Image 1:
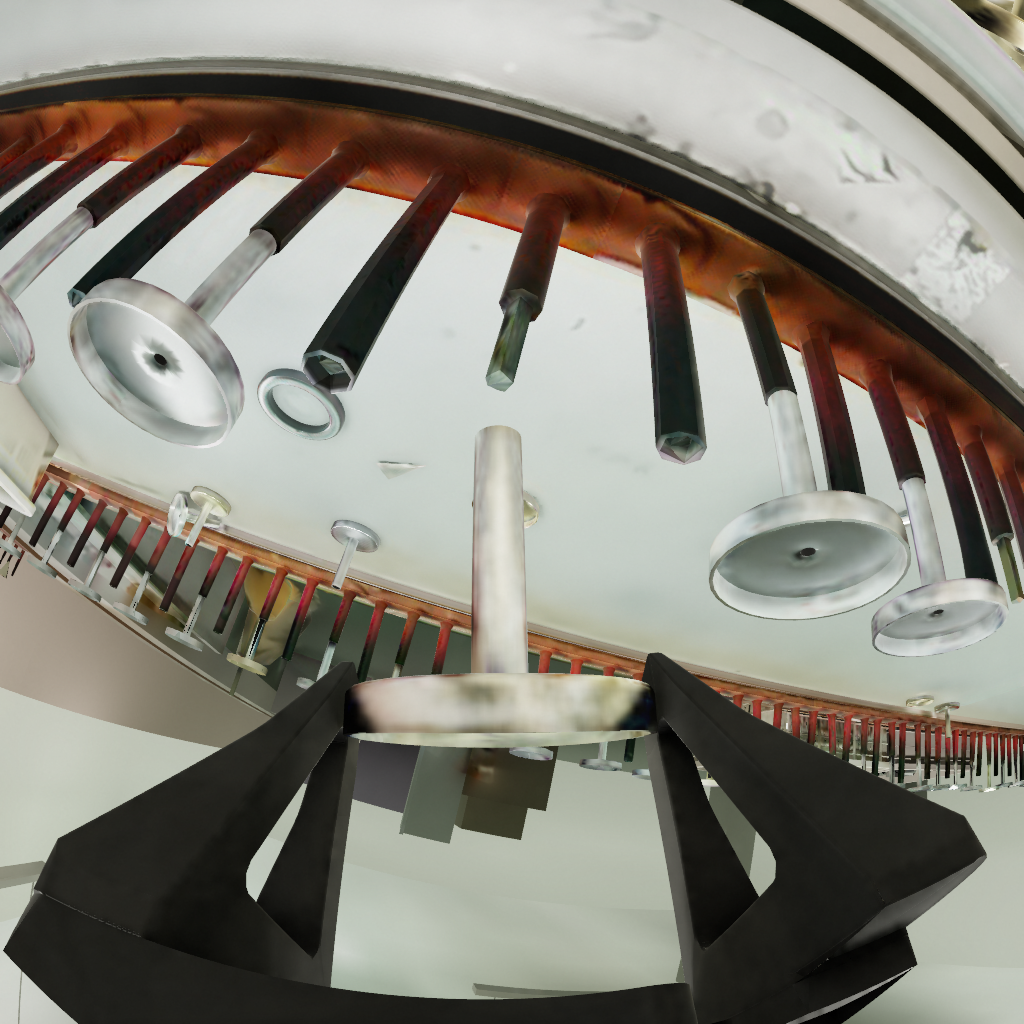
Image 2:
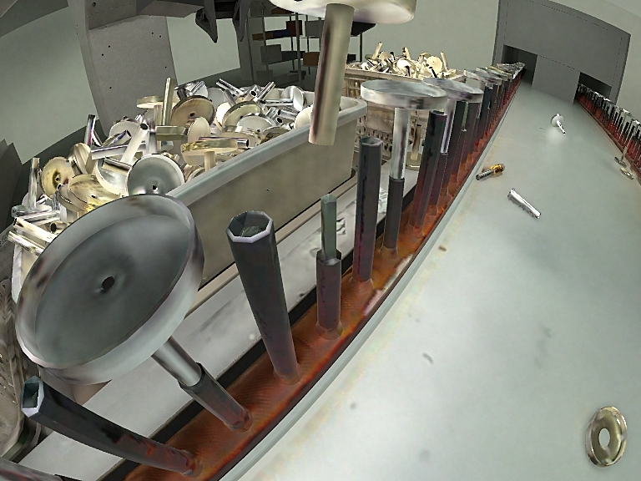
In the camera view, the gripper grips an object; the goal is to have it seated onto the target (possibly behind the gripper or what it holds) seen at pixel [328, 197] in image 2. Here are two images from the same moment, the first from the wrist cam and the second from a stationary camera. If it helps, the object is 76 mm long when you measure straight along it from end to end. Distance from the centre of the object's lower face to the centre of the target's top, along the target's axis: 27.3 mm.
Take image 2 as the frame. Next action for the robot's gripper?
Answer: Swing the object's rear end 9° left and 10° to the near side, pivoting on its leading end. Shift the object 3.1 mm right and 8.2 mm to the near side. Then guide it straight on.
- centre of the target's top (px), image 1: x=498, y=382
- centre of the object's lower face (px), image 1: x=498, y=439
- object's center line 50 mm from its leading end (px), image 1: x=499, y=624
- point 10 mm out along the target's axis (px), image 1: x=491, y=405
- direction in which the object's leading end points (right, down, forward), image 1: [-0.02, -0.88, 0.47]
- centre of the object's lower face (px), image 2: x=321, y=142
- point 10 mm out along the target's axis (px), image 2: x=328, y=181
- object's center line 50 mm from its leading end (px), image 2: x=335, y=39
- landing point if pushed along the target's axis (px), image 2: x=322, y=189
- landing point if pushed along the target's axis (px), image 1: x=518, y=370
